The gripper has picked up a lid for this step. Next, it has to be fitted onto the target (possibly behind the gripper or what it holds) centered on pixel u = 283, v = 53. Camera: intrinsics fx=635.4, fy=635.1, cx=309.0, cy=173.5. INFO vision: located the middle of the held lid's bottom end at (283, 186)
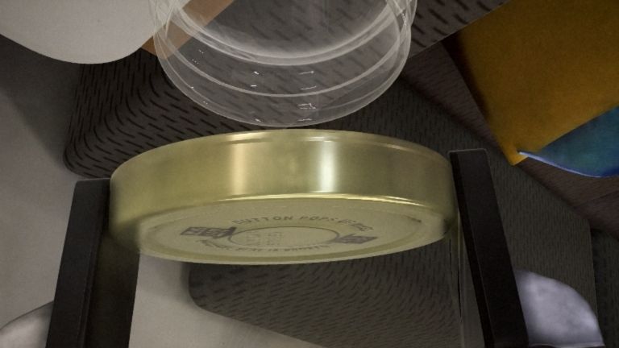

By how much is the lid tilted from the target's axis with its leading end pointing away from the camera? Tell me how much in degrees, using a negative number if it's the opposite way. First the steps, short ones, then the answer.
If it were straight, the lid would be seen about 59° from end-on
It's seen about 75° from end-on
Its tail end leans 75 - 59 = 16° away from the camera, so its leading end points towards the camera
Answer: -16
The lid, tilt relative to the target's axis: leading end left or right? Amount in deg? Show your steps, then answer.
Leading end at (283, 186)
10 mm back along its center line: (285, 236)
If it were straight, that would be at (283, 231)
The difference has a component of 1.7 px right
At about 5.22 px/mm, that's 1.7 / 5.22 = 0.3 mm
Its tail end leans asin(0.3 / 10) = 2° that way, so its leading end points left
Answer: left, 2 deg
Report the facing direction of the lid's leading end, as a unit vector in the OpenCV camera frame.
[-0.04, -0.96, 0.28]
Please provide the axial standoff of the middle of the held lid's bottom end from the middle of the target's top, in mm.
36.0 mm
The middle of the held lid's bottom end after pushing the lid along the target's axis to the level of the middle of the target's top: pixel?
(284, 51)
